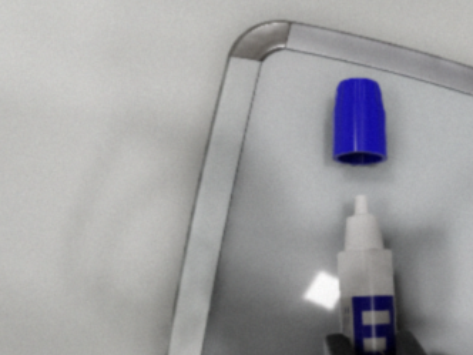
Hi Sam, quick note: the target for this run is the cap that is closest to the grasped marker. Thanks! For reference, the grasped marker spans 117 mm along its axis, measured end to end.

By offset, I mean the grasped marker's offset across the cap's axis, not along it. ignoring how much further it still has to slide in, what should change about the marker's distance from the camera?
make it farther

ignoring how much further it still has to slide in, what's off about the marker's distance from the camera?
it's too close

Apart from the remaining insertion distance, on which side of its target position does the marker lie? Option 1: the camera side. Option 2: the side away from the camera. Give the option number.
1

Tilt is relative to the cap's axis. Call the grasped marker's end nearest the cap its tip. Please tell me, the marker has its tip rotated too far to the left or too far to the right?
Too far to the left.
